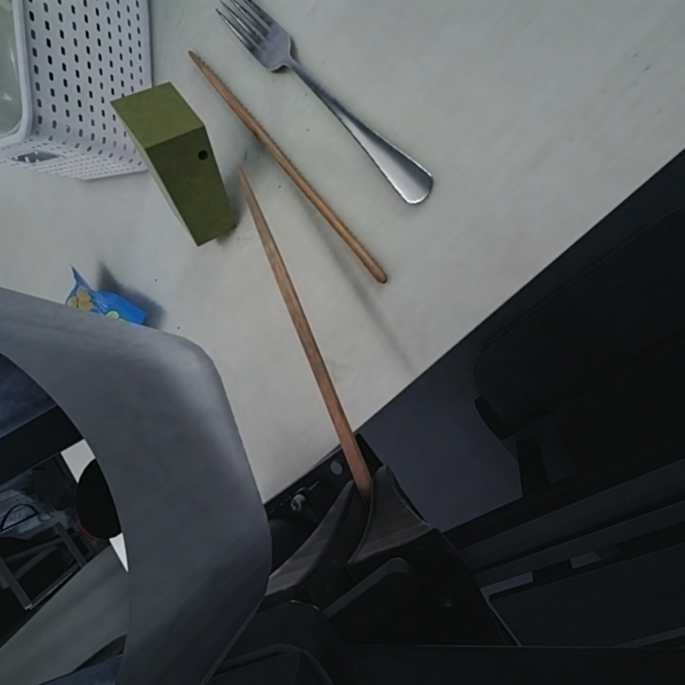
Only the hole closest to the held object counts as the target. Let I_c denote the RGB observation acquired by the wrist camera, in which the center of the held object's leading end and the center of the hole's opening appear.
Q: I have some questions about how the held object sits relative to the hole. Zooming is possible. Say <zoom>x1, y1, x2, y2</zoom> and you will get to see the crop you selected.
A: <zoom>180, 110, 290, 220</zoom>
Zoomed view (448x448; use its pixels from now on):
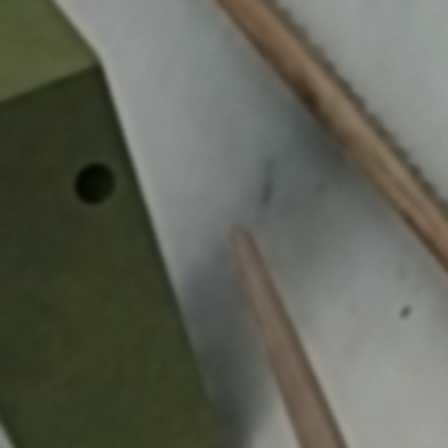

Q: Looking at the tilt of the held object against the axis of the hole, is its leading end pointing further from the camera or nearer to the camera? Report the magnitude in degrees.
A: further, 9°

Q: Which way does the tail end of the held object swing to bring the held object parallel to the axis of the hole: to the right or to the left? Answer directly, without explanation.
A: right

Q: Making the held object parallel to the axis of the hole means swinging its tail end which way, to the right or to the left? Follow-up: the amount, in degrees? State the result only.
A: right, 13°

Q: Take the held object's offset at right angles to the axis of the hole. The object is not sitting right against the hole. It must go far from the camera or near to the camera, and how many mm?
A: Near to the camera, by 3 mm.

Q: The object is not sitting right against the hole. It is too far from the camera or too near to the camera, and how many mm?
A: Too far from the camera, by 3 mm.
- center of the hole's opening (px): (95, 184)
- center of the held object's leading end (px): (235, 226)
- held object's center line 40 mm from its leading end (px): (317, 431)
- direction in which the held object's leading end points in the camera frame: [-0.38, -0.87, 0.31]
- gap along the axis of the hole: 17 mm
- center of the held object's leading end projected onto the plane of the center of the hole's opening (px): (171, 146)
